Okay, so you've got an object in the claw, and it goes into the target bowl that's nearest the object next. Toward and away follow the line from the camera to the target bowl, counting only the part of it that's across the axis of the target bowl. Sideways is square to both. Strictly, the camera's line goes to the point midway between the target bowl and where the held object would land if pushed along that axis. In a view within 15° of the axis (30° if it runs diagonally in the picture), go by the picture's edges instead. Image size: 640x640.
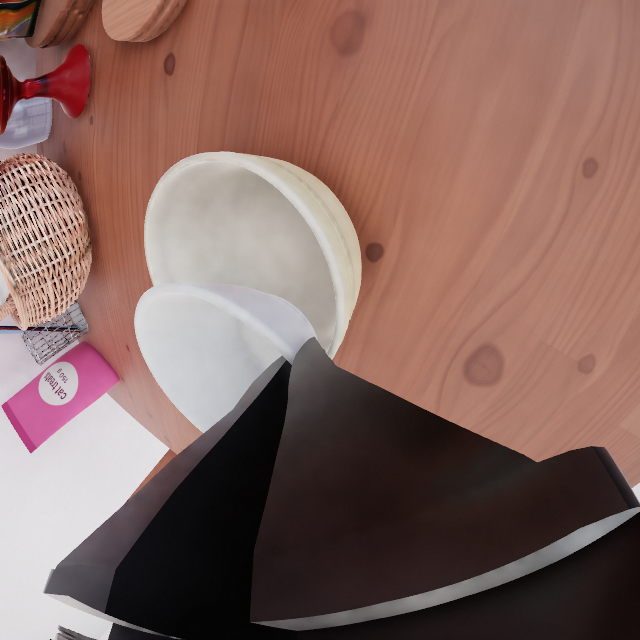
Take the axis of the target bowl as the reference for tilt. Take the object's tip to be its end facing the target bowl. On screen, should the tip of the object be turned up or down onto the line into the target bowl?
down
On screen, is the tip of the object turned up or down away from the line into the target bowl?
up
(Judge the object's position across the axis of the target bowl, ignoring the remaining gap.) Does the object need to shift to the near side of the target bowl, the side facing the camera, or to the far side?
far
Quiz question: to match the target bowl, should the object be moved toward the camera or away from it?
Away from it
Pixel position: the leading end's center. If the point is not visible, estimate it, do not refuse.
[275, 334]
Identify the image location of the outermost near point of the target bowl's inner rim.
[300, 212]
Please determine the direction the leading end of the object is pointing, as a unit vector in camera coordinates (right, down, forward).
[0.42, -0.54, 0.73]
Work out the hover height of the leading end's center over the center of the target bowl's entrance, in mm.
2.1 mm
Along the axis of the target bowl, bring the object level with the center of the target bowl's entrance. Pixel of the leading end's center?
[278, 331]
